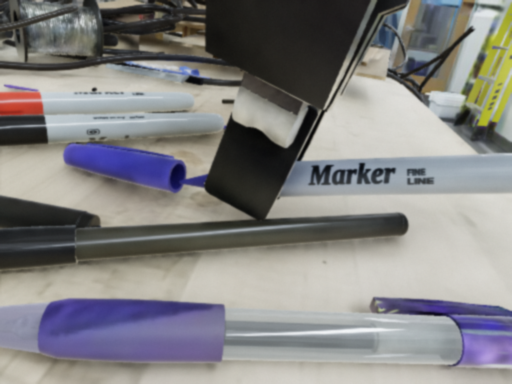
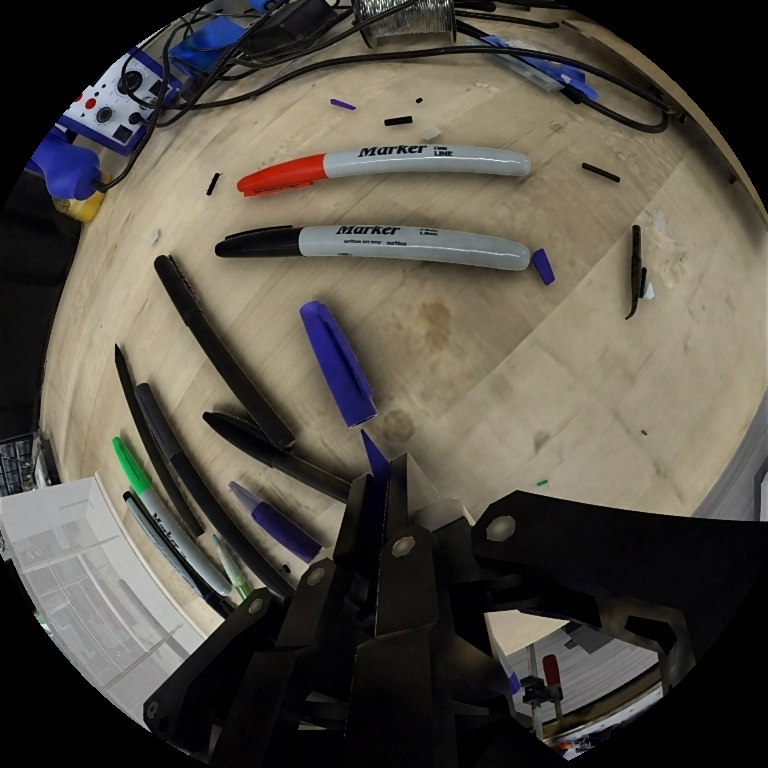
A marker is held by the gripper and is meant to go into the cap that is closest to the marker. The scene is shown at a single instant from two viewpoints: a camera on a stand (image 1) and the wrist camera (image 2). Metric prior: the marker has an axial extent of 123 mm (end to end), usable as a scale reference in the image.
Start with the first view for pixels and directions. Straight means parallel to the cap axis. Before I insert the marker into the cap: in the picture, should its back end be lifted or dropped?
Dropped
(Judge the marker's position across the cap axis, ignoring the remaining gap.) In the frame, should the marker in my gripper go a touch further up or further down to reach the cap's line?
up
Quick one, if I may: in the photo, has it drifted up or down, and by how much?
Down, 1.8 mm
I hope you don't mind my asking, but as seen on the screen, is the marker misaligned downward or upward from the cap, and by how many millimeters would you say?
Downward, 1.8 mm
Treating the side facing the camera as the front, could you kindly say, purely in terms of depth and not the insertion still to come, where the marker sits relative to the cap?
In front of it
